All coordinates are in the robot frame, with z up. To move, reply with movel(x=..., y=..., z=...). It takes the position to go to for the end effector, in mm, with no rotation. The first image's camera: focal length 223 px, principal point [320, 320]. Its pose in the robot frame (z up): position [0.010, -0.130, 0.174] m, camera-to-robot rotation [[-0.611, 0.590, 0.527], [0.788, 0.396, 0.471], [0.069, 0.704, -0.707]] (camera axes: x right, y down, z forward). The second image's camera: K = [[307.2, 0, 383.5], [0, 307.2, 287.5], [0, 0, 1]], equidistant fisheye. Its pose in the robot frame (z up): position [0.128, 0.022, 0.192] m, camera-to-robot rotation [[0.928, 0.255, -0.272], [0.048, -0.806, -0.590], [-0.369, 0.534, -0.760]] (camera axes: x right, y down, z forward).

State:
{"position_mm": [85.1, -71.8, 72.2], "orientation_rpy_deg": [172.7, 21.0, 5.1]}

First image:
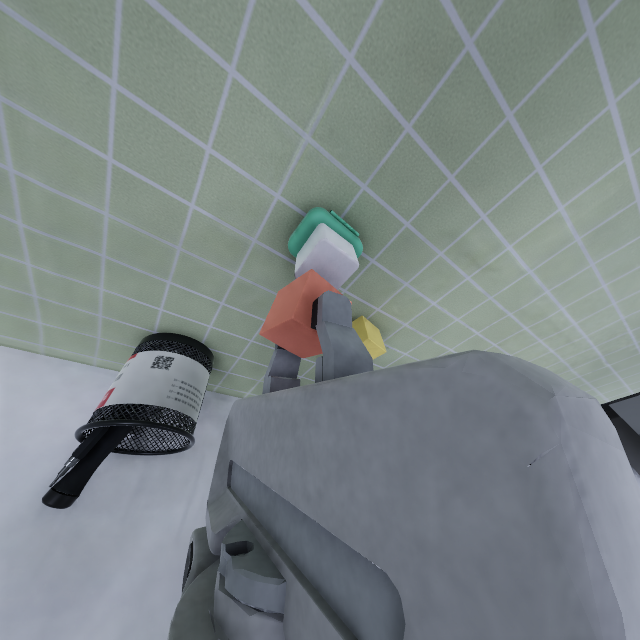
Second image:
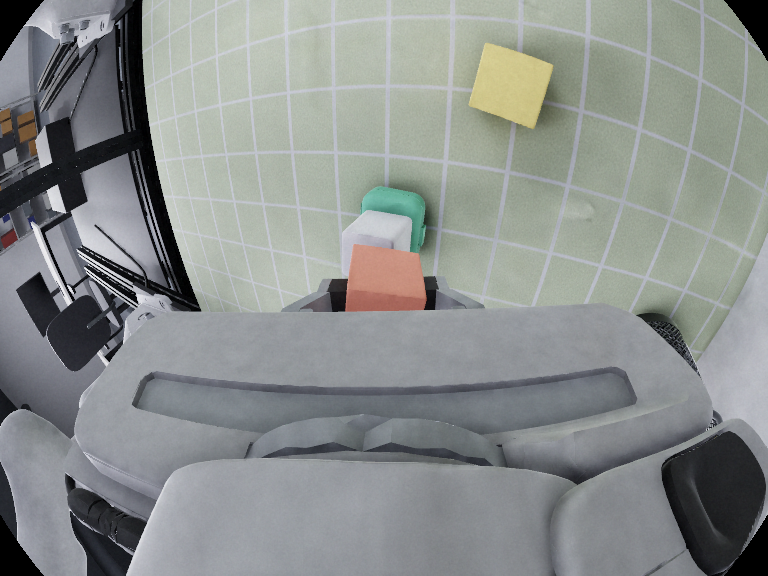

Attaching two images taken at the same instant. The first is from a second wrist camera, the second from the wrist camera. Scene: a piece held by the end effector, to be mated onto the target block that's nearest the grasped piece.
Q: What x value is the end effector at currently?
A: 85.1
